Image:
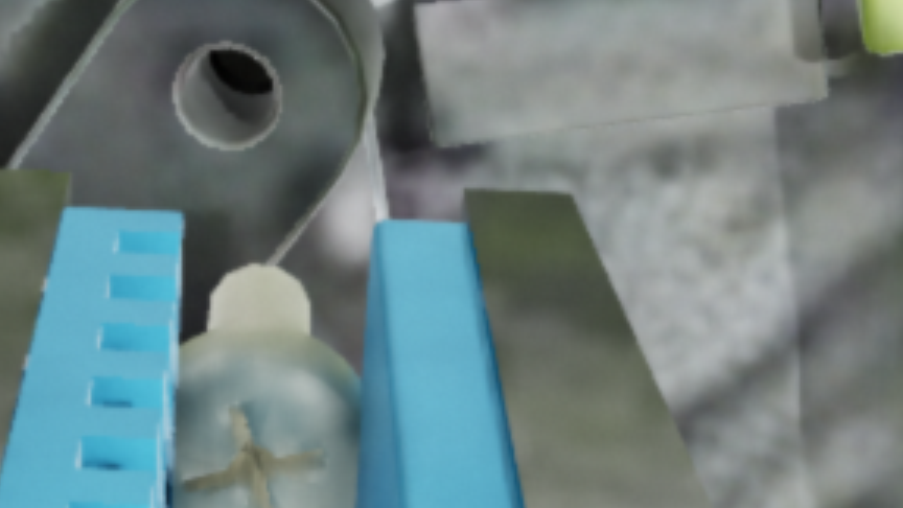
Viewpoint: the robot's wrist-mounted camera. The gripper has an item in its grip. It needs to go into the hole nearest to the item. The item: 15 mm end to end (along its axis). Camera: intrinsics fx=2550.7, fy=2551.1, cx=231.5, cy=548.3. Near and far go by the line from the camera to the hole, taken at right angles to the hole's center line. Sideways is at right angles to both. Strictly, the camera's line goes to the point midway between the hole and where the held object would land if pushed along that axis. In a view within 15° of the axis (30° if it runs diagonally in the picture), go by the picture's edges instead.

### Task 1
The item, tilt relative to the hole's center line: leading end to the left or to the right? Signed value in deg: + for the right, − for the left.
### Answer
-7

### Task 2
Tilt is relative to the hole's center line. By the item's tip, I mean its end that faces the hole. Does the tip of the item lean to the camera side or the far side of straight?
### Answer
It leans to the far side, by 4°.

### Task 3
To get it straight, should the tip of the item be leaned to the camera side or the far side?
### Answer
Lean it 4° to the camera side.

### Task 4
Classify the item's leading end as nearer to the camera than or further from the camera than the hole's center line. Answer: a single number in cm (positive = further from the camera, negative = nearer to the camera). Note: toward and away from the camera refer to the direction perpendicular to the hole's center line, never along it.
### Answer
0.3

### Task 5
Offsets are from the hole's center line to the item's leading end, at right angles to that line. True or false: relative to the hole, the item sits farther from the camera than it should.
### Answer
True

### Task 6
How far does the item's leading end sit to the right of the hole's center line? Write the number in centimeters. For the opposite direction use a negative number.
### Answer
0.5

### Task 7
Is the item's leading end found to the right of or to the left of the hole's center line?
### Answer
right
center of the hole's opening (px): (227,96)
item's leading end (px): (259,308)
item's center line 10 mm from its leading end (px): (255,409)
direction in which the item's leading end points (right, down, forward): [0.02, -0.44, 0.90]
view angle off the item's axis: 21°
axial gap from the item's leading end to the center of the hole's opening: 1.2 cm
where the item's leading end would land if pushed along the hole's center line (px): (301,206)
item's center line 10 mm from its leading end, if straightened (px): (218,410)
